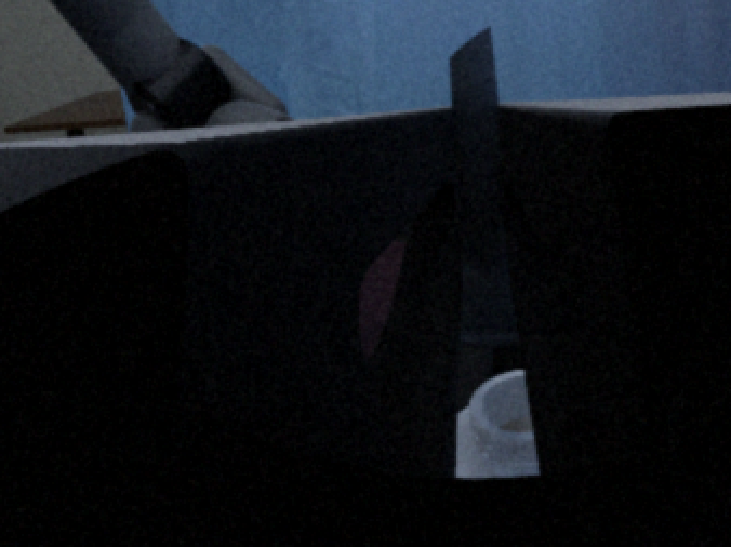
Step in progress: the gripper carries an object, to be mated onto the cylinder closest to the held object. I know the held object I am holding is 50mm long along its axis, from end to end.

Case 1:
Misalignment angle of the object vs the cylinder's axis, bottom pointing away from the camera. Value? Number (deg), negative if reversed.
-1
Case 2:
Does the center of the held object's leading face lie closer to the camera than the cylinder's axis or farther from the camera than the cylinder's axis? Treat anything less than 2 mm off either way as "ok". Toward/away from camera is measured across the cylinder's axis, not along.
closer
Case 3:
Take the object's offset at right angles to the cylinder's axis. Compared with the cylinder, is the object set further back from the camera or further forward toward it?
Further forward
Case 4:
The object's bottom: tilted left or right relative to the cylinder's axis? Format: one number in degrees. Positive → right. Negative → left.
-1
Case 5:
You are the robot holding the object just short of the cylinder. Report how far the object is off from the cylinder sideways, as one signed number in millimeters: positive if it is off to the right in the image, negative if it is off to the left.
-4.7 mm
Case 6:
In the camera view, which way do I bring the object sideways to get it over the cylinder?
To the right
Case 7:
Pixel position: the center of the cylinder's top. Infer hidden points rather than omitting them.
(524, 402)
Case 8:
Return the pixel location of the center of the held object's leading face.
(492, 310)
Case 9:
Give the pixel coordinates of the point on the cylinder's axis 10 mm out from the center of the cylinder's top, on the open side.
(522, 369)
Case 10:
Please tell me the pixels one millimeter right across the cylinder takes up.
4.6
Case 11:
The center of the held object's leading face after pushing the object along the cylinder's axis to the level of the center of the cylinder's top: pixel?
(505, 431)
